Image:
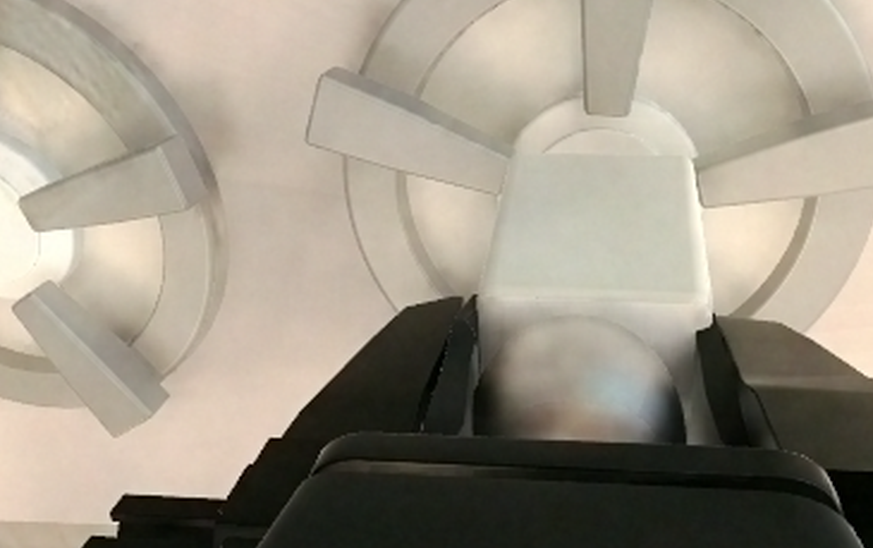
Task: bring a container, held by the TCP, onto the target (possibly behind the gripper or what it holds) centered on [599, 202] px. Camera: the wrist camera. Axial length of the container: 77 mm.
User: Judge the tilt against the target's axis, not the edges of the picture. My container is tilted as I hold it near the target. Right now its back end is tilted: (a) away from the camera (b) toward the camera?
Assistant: b

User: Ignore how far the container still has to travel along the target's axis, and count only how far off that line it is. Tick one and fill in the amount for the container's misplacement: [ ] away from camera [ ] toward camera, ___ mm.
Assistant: Toward camera, 4.7 mm

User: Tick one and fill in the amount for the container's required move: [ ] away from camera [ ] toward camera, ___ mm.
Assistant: Away from camera, 4.7 mm

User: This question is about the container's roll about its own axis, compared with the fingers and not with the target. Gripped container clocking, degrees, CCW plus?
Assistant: -2°
